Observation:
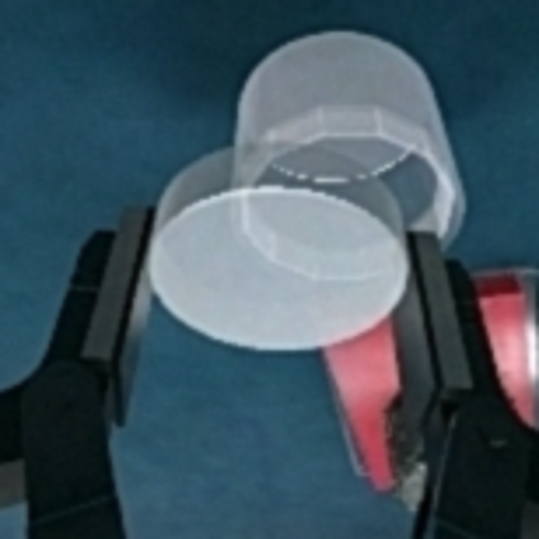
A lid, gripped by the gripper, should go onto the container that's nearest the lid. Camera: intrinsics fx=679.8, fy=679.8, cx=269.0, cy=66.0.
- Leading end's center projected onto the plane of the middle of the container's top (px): (278, 221)
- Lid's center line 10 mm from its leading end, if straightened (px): (278, 269)
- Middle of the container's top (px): (346, 212)

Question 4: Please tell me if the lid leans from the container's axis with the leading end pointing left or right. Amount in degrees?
Right, 1°

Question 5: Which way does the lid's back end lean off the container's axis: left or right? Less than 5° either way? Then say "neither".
neither
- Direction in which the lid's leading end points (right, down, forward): [0.04, -0.59, 0.81]
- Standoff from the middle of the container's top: 3.1 mm
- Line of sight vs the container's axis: 47°

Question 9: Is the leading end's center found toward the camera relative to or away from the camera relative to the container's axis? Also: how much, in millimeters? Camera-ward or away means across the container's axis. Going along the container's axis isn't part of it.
Away, 2.1 mm

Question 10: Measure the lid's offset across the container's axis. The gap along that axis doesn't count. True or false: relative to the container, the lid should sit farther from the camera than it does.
False
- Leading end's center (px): (278, 232)
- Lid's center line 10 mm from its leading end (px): (277, 269)
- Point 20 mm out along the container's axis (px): (354, 287)

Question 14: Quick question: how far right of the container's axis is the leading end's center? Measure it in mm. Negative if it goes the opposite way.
-15.2

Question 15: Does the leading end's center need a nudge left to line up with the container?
No
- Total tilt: 2°
